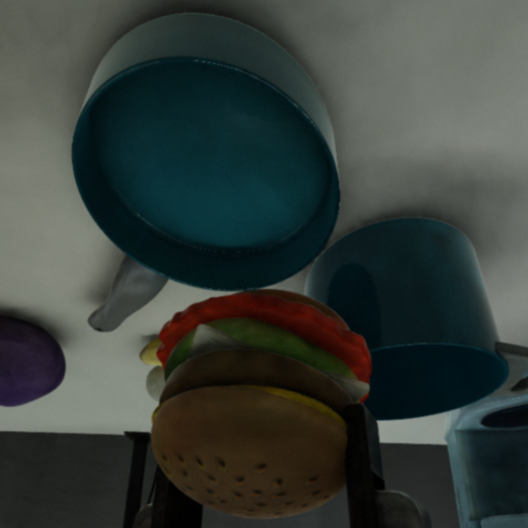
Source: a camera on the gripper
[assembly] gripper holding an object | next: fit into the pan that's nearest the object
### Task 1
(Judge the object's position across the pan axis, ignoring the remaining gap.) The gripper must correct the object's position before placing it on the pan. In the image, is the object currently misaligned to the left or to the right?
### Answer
To the right
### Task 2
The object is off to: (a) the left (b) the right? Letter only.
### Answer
b
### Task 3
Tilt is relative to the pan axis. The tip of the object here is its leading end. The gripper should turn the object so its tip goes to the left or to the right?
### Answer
So the tip goes to the left.
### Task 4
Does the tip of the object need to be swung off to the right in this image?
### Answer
No.
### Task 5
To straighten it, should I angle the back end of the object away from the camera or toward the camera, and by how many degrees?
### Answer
Away from the camera, 12 degrees
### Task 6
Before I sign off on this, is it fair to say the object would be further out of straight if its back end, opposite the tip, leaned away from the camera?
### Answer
No
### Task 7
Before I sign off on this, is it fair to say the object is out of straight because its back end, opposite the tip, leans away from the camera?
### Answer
No
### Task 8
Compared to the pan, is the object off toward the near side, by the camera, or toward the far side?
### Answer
Toward the far side, 3.9 mm.
